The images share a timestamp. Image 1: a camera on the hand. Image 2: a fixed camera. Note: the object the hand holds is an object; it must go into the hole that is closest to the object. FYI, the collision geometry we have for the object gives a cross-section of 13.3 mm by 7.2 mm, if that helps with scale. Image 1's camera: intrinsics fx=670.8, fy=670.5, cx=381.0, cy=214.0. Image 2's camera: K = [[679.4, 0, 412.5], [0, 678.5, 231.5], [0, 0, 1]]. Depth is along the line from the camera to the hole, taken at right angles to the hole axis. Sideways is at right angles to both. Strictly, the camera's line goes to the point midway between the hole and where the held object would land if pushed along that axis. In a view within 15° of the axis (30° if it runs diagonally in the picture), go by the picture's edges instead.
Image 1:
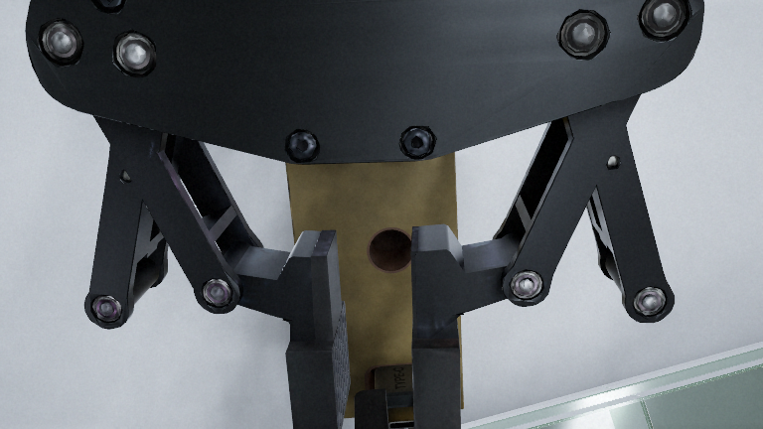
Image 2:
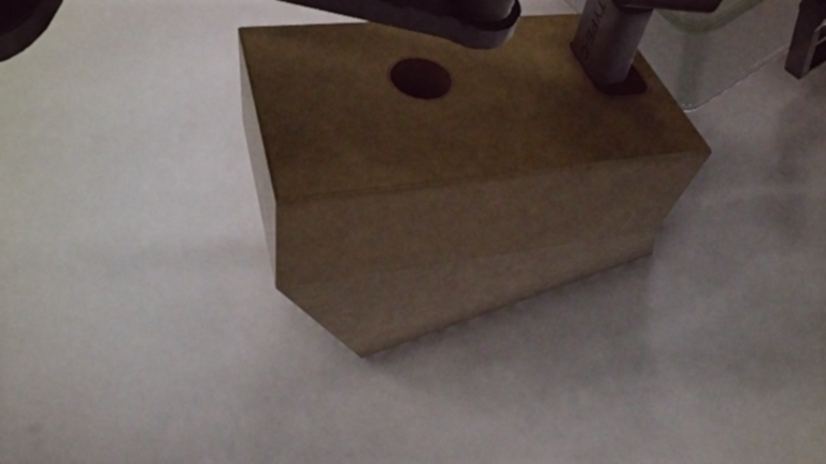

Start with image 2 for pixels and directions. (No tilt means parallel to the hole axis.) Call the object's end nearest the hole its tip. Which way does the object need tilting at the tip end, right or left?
Left
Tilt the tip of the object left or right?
Left
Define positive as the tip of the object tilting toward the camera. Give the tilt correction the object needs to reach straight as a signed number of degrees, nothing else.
3
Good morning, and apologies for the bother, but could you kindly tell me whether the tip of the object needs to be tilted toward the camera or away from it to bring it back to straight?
Toward
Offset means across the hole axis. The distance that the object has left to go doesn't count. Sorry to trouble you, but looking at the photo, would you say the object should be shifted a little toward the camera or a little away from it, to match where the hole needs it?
away
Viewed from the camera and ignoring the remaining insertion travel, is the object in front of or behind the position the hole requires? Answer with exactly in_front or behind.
in_front
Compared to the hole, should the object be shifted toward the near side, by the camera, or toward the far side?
Toward the far side, 2 mm.
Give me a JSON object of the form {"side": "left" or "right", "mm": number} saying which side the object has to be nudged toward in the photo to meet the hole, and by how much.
{"side": "right", "mm": 2}
